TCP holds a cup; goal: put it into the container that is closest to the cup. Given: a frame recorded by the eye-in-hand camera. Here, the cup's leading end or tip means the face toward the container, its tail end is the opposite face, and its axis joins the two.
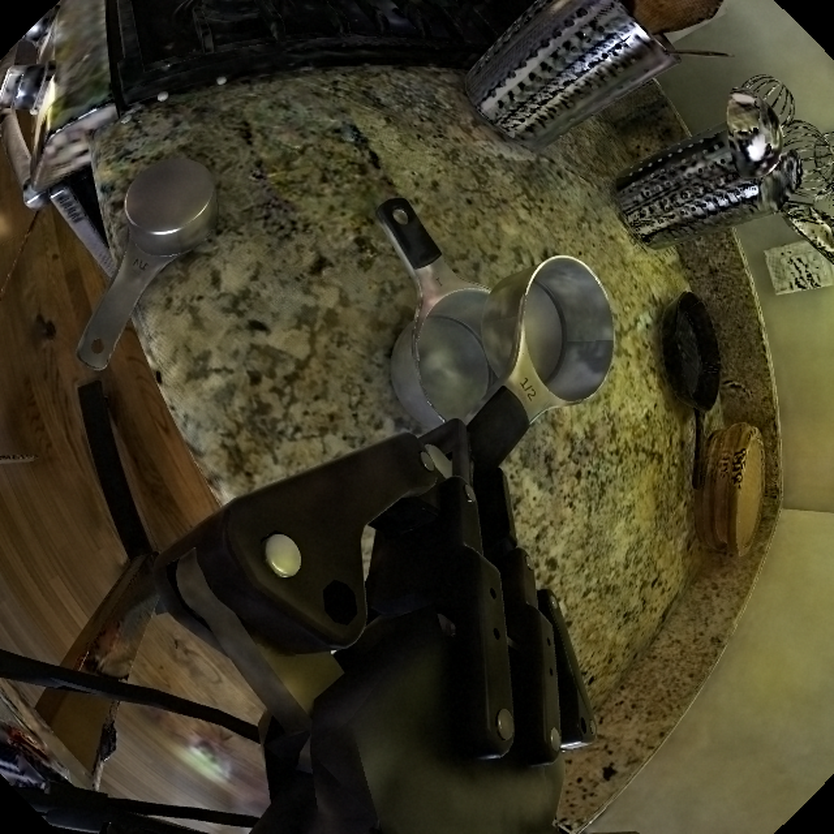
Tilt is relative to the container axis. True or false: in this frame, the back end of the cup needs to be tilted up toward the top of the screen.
True
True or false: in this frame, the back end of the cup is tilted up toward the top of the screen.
False
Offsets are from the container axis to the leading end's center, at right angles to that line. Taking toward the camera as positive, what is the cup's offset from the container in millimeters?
-16.5 mm
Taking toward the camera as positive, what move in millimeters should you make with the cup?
16.5 mm
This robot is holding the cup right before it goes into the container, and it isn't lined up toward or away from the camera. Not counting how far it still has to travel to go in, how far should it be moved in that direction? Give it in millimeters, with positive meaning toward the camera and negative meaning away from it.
+16.5 mm
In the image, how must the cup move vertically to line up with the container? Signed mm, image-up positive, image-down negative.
-8.6 mm
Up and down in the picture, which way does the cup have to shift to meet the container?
Down
